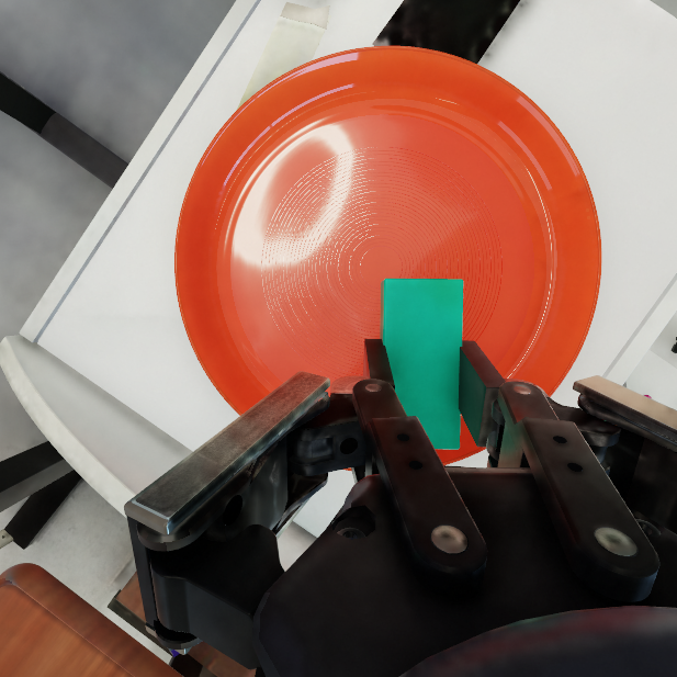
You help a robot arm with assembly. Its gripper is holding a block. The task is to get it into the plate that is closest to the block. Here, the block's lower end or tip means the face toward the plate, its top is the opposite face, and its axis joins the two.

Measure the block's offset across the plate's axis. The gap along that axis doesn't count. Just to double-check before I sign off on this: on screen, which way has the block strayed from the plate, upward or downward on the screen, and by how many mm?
Downward, 39 mm
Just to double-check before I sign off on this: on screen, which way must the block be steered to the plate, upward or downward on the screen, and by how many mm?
Upward, 39 mm
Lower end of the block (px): x=415, y=360
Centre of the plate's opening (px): x=383, y=264
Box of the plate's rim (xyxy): [180, 56, 591, 469]
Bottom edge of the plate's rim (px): x=382, y=470
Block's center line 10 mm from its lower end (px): x=420, y=362
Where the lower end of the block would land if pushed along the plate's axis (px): x=407, y=355
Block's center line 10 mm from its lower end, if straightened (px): x=420, y=362
